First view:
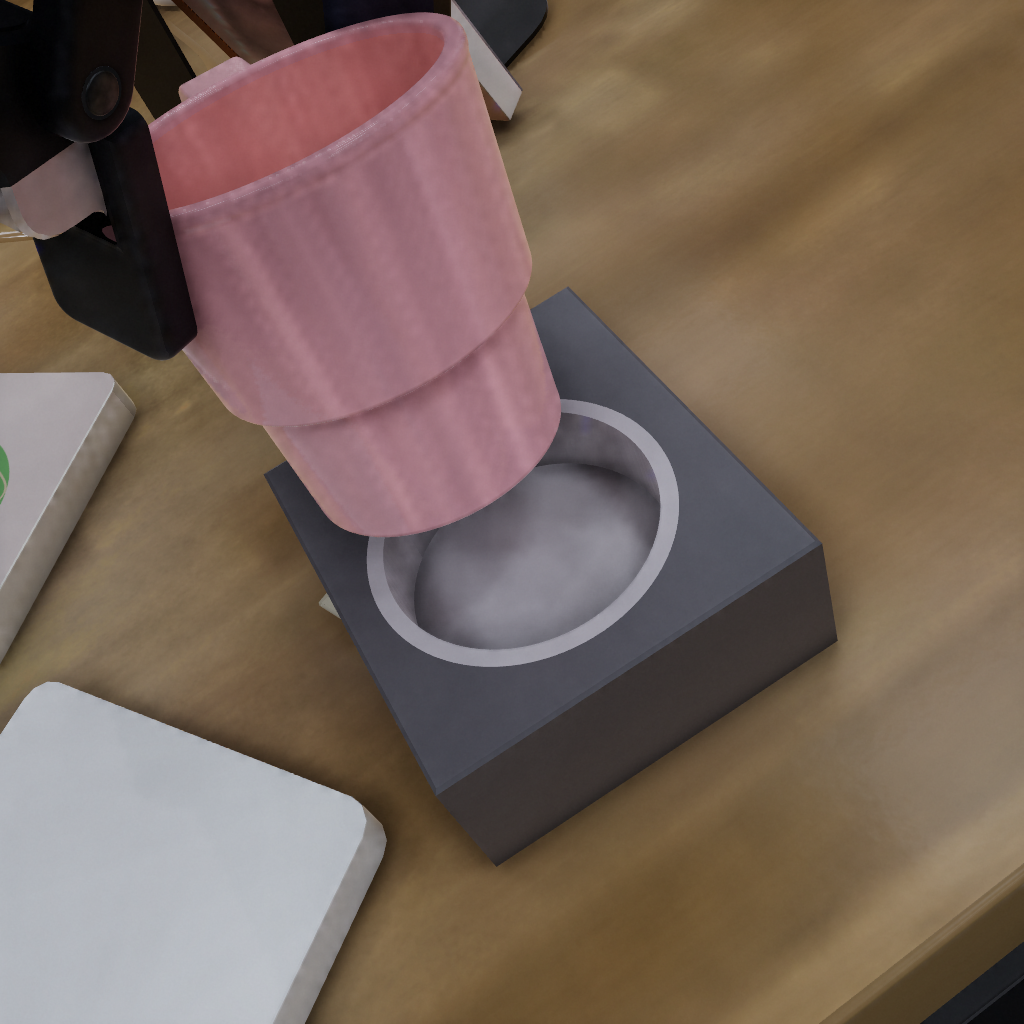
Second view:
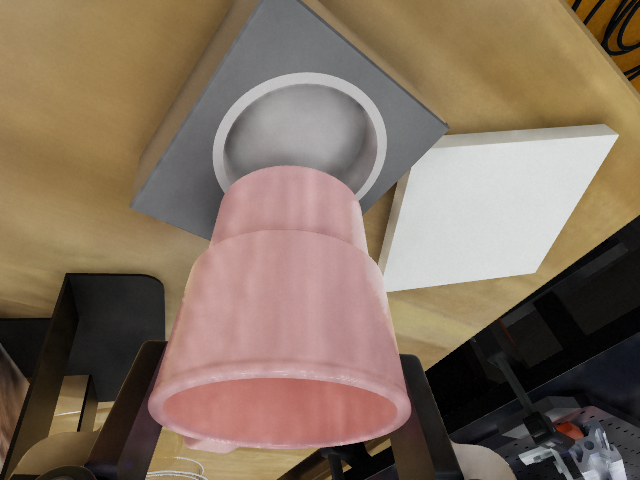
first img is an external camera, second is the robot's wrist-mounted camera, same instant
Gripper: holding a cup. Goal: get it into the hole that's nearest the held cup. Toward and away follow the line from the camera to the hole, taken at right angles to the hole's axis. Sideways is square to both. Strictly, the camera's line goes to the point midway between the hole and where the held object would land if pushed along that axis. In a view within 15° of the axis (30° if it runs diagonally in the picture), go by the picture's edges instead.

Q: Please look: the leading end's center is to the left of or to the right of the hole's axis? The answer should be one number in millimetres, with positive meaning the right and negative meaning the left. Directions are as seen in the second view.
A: -8.2
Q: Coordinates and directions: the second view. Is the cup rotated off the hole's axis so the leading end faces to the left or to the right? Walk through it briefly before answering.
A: Leading end at (291, 216)
50 mm back along its center line: (284, 358)
If it were straight, that would be at (318, 341)
The difference has a component of 38.7 px to the left
At about 3.87 px/mm, that's 38.7 / 3.87 = 10.0 mm
Its back end leans asin(10.0 / 50) = 12° that way, so its leading end points to the right
So: Right
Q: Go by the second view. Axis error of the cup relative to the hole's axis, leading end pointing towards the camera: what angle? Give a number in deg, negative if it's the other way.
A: +7
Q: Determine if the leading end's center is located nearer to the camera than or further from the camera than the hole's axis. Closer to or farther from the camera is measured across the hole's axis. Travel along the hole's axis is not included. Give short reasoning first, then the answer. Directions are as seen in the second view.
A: The second view: leading end at (291, 216), hole at (302, 159)
The first view: leading end at (439, 449), hole at (517, 522)
Let g be the gap along the axis, d the offset away from the second view's camera, and s the offset to the right in the second view
s ≈ -8.2 mm
In the second view it looks 16.9 mm out along the axis: 0.55 g + 0.83 d + 0.04 s = 16.9
In the first view it looks -6.6 mm across the axis (right is positive): -0.83 d - 0.55 s = -6.6
Solving: g = 11.1 mm, d = 13.4 mm
So: Further
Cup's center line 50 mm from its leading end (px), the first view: (314, 204)
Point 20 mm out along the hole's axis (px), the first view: (483, 453)
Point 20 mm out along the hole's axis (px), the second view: (312, 195)
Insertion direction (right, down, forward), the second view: [-0.19, -0.68, 0.71]
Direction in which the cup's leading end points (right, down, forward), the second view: [-0.01, -0.79, 0.61]
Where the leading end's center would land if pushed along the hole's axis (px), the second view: (287, 196)
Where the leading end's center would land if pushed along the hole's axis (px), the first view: (459, 486)
